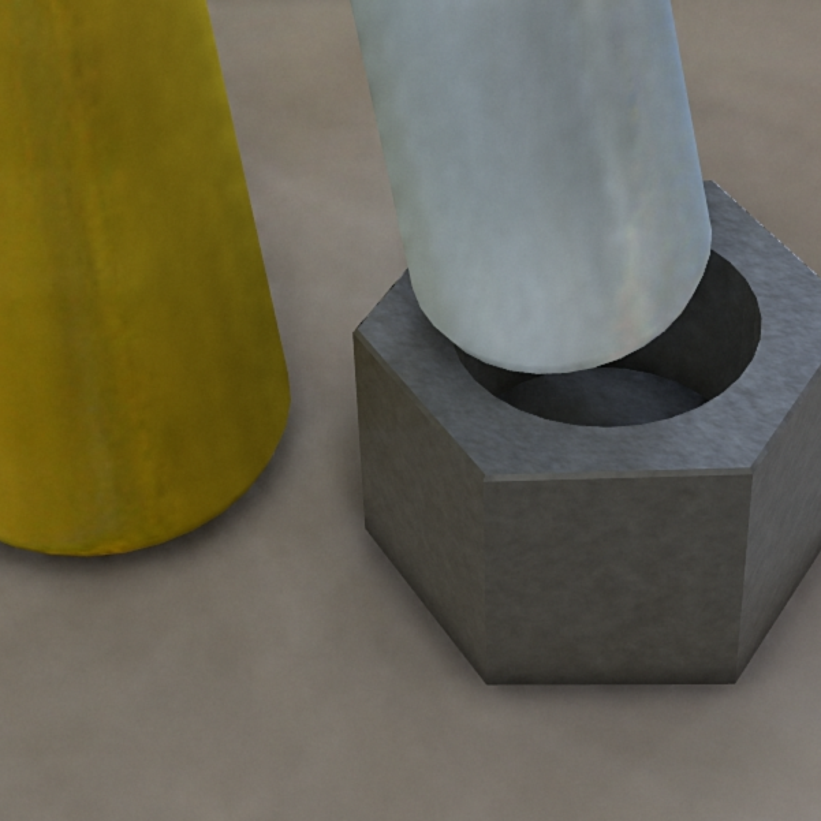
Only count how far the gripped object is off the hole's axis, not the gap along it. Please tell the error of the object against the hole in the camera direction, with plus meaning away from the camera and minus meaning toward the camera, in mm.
+3.3 mm
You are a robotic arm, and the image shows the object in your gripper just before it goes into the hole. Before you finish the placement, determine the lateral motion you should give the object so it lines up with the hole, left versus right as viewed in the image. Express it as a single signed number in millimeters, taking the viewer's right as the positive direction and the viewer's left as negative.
+5.1 mm
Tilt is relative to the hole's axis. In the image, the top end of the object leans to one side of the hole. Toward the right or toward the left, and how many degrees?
Toward the left, 8°
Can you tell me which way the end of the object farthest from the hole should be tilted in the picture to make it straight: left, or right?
Right
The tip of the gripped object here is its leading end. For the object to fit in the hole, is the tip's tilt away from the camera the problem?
Yes
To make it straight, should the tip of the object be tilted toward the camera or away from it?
The tip should be tilted 6° toward the camera.
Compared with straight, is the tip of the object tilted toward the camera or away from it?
The tip is tilted 6° away from the camera.
